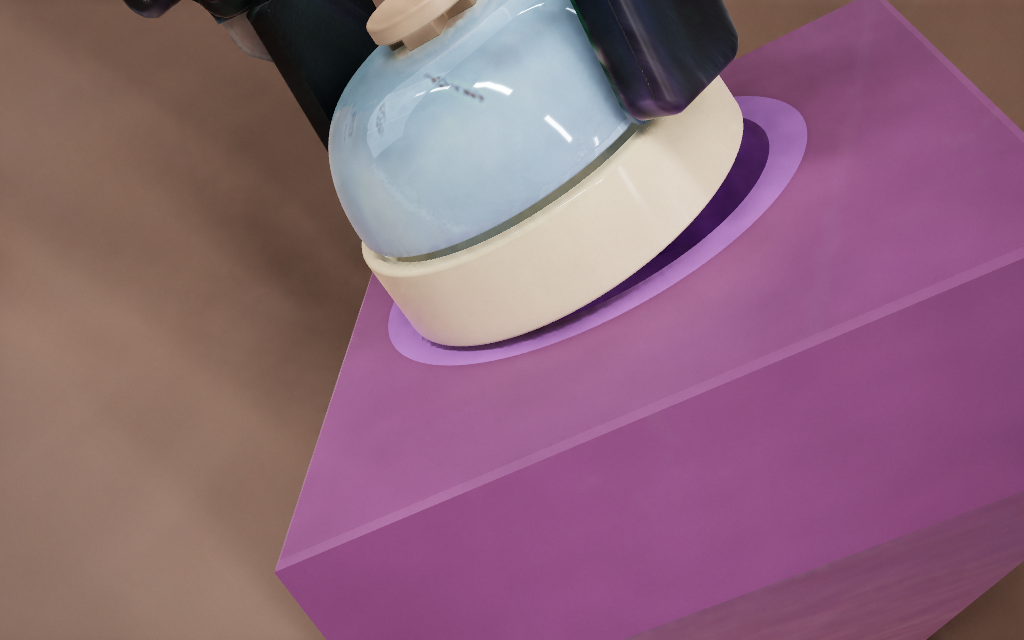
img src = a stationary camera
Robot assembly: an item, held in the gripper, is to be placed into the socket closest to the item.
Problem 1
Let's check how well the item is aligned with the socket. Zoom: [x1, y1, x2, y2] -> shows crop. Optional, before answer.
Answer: [310, 0, 940, 630]
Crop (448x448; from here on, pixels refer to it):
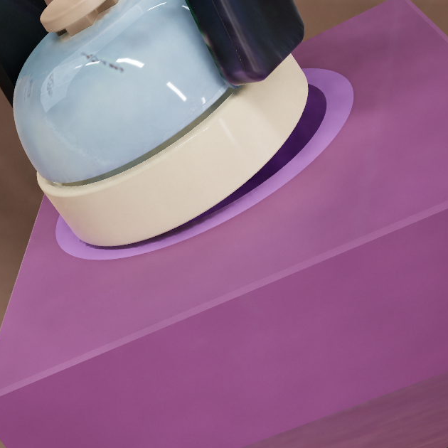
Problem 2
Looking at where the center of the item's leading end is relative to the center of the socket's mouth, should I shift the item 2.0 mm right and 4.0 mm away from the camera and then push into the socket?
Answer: No. Swing the item's back end 6 degrees right and 4 degrees away from the camera, pivoting on its leading end. Then make that move, and push it straight in.
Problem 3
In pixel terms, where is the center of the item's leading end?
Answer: [183, 149]
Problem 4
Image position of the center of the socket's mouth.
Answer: [196, 156]
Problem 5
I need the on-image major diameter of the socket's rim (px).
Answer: 278
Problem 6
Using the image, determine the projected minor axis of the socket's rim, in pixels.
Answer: 100
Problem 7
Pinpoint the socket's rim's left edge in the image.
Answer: [78, 221]
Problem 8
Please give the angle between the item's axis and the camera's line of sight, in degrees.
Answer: 66
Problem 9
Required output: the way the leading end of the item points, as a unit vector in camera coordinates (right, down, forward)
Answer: [0.54, 0.71, 0.45]
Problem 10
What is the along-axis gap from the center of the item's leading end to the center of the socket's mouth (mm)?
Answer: 4.9
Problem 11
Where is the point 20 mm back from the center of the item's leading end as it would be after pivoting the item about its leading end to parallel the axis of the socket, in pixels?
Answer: [144, 77]
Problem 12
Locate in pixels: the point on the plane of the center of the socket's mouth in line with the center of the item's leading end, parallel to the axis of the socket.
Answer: [192, 165]
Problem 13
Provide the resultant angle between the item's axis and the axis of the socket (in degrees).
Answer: 7
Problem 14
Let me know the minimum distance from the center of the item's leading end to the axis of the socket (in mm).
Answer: 4.5
